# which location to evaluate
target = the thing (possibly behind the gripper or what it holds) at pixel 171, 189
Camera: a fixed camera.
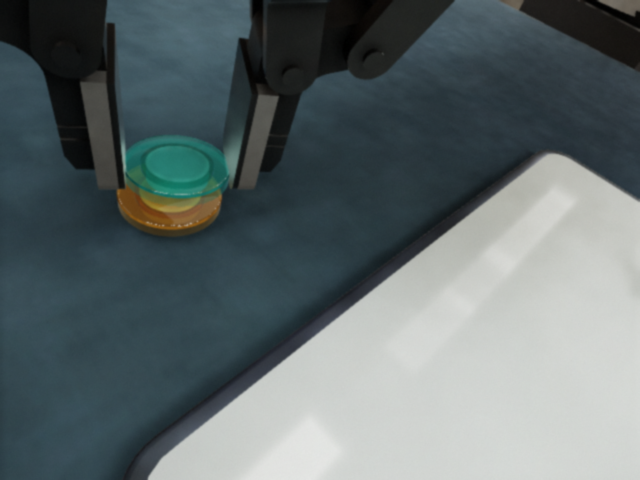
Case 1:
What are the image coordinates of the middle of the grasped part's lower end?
(177,177)

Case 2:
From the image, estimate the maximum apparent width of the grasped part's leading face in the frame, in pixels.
105 px

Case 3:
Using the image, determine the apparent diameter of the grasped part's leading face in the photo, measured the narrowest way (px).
61 px

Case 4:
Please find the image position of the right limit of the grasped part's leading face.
(228,180)

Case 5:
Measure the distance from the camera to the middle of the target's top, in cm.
14.7 cm

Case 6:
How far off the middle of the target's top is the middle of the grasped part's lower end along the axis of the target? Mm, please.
2.8 mm

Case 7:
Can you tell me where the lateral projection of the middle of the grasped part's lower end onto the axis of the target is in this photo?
(171,182)

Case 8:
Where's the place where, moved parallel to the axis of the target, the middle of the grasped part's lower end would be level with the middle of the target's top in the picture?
(177,184)

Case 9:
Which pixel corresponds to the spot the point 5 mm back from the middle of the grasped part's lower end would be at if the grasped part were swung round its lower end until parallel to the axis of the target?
(177,164)

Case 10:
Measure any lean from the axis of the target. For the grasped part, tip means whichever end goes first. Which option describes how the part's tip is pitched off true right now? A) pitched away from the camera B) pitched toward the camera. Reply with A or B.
B

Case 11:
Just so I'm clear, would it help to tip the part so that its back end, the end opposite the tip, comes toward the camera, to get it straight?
Yes

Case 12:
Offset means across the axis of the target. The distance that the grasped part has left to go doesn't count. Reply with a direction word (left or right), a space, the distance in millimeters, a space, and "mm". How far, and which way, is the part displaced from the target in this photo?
right 1.8 mm

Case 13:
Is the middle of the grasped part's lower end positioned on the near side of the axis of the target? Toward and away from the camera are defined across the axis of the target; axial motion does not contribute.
No

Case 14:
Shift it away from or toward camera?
Toward

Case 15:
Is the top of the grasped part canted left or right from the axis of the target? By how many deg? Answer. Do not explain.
0 degrees
